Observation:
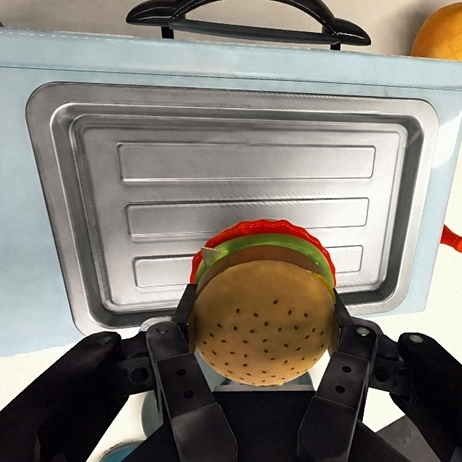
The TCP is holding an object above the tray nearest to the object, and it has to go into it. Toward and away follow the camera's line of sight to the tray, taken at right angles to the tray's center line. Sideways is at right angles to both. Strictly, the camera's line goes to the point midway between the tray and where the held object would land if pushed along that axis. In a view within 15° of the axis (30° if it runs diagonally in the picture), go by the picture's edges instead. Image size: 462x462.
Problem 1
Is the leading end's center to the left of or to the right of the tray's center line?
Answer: Left
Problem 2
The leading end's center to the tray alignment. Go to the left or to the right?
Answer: Right
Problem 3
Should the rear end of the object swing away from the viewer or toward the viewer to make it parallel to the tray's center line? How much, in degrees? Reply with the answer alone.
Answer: Toward, 6°
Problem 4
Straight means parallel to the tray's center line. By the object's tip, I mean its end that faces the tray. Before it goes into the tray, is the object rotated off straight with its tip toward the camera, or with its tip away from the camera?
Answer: It's rotated with its tip toward the camera.
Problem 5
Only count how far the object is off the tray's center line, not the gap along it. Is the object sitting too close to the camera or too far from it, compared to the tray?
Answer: Too far
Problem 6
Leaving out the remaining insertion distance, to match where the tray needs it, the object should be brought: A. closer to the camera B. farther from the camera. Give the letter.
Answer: A
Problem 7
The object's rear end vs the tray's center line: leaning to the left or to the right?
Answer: Left
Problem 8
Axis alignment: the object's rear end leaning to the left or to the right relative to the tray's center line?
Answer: Left
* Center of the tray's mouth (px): x=258, y=223
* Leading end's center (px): x=261, y=269
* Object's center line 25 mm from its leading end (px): x=261, y=298
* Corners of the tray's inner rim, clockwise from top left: x=47, y=104, x=426, y=116, x=393, y=299, x=94, y=327
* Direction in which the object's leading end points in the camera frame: [-0.05, -0.52, 0.85]
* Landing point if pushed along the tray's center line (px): x=255, y=253
